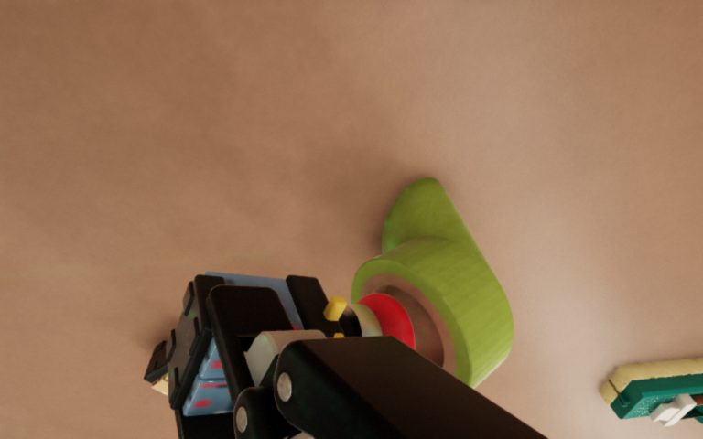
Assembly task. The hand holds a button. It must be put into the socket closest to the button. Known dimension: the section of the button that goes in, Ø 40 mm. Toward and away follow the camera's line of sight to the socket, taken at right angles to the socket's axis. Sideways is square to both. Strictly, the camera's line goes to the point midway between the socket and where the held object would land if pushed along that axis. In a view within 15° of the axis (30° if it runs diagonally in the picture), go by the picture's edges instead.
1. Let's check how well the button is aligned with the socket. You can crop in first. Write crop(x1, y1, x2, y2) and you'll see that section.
crop(160, 9, 590, 439)
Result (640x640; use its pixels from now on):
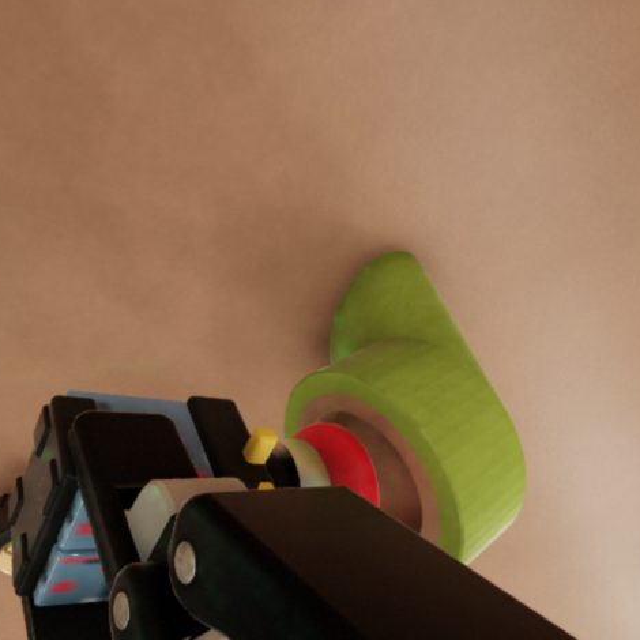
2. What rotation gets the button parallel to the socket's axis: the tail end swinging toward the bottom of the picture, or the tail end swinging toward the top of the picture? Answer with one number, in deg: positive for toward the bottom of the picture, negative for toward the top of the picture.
24
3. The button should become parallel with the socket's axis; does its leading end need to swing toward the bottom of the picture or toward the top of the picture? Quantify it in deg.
Up, 24 degrees
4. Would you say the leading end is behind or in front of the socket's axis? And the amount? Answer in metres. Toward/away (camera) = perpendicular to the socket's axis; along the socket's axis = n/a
Behind, 0.0004 m
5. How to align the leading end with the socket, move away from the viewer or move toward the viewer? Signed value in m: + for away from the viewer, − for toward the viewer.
-0.0004
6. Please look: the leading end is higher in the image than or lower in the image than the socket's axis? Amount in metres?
Higher, 0.0003 m
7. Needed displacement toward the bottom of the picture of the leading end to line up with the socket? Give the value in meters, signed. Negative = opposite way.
0.0003
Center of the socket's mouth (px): (360, 482)
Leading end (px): (336, 497)
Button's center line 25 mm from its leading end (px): (261, 496)
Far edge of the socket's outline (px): (326, 504)
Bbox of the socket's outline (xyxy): [308, 411, 422, 553]
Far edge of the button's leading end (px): (298, 516)
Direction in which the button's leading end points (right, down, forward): [0.82, 0.17, 0.55]
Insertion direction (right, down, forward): [0.75, -0.29, 0.59]
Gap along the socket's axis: 0.0093 m
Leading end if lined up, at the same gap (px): (337, 497)
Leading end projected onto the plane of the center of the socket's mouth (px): (358, 481)
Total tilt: 27 degrees
